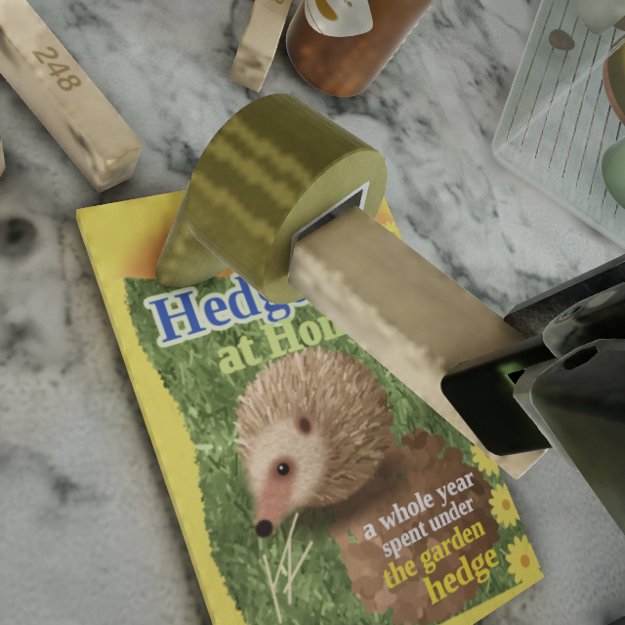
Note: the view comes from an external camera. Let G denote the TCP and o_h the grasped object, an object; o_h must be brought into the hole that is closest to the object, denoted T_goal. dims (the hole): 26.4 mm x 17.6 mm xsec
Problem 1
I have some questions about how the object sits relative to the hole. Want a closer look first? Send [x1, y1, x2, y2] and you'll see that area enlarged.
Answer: [210, 130, 520, 440]
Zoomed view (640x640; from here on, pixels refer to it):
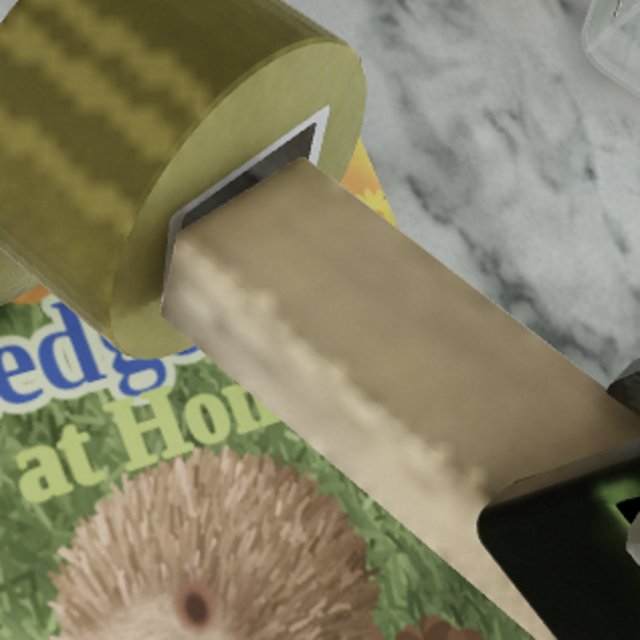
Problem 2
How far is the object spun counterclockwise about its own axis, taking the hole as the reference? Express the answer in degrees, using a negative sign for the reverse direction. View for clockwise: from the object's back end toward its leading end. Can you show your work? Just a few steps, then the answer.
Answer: Across its leading end, its midline runs from [165, 273] to [289, 197]
Matched to the hole, that would run from [164, 280] to [291, 190]
So it's rolled about 6° clockwise
Answer: -6
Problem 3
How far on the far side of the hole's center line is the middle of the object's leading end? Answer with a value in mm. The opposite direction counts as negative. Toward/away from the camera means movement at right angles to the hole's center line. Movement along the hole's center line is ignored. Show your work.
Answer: Leading end at [230, 233], hole at [245, 210]
Gap along the axis ≈ 2.4 mm
Pushed straight in, it lands at [216, 223]
Its miss has a component of 14.5 px towards the camera
Scale that way ≈ 3.08 px/mm
Offset = 14.5 / 3.08 = 4.7 mm
Answer: -4.7
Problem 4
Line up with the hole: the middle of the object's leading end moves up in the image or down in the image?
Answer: up
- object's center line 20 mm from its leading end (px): [342, 321]
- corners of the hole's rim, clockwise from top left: [182, 212], [317, 120], [297, 209], [173, 300]
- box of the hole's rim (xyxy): [173, 120, 317, 300]
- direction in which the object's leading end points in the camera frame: [-0.71, -0.61, 0.35]
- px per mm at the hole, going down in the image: 7.3
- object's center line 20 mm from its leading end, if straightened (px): [343, 320]
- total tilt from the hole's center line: 0°
